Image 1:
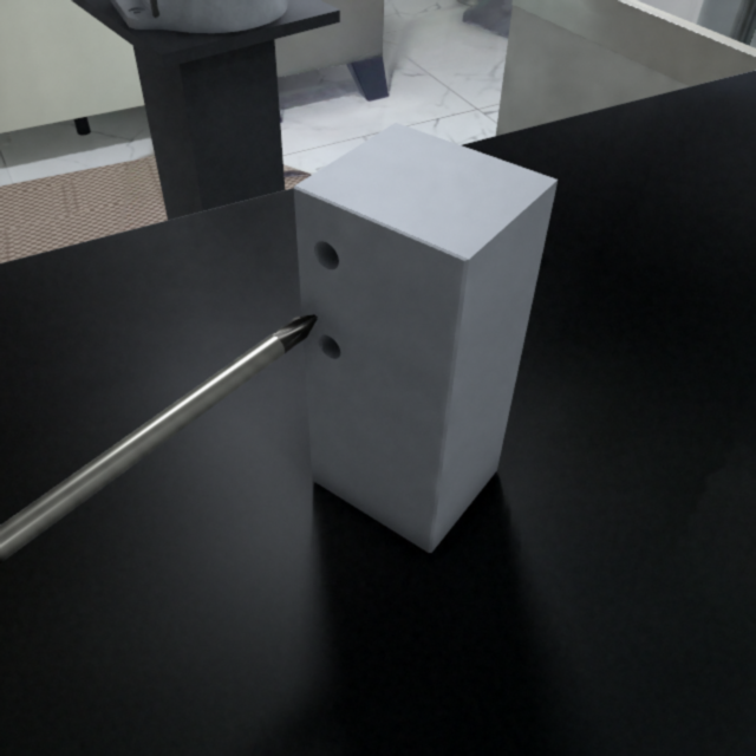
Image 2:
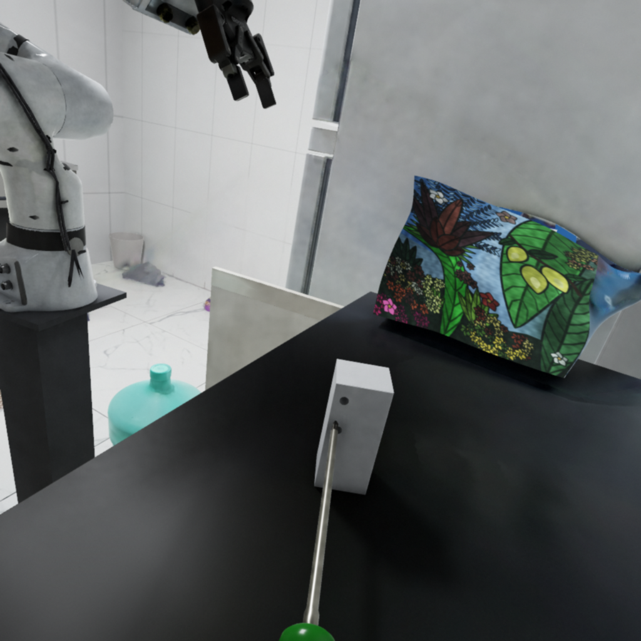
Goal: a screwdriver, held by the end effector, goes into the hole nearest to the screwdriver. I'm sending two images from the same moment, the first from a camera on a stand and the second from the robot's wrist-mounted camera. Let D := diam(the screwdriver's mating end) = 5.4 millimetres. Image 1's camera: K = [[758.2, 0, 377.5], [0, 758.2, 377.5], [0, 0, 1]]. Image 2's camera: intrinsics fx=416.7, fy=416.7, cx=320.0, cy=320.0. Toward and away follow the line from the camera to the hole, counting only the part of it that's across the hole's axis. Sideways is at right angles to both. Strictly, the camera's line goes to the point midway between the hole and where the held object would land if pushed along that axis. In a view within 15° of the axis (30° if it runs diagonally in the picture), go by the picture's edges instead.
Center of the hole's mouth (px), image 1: [329, 346]
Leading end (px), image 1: [315, 317]
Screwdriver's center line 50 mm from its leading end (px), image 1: [142, 440]
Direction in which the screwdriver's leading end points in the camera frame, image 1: [0.64, -0.53, 0.56]
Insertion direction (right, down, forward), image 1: [0.59, -0.56, 0.58]
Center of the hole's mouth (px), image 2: [337, 430]
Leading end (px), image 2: [335, 421]
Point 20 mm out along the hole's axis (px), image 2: [337, 447]
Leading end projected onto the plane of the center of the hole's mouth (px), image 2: [335, 420]
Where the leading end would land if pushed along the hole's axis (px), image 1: [318, 314]
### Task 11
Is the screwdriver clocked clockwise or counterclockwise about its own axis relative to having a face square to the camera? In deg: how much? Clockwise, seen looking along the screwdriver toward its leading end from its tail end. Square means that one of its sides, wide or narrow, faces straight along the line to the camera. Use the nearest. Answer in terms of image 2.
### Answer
Unclear from this view: somewhere between 34 deg clockwise and 7 deg counterclockwise. I'd look again from closer, or from another side.
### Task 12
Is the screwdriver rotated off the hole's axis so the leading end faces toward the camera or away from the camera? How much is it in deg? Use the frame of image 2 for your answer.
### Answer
0 deg
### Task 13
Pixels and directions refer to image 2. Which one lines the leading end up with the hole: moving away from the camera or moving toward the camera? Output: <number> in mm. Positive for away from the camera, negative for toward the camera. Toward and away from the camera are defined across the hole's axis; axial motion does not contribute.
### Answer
8.9
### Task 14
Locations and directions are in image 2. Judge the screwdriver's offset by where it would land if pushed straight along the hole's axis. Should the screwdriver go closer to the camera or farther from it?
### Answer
Farther
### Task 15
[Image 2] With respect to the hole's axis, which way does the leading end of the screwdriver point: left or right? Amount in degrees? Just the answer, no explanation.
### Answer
Right, 4 deg
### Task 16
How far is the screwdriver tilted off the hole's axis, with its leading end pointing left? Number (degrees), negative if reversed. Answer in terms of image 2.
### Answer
-4
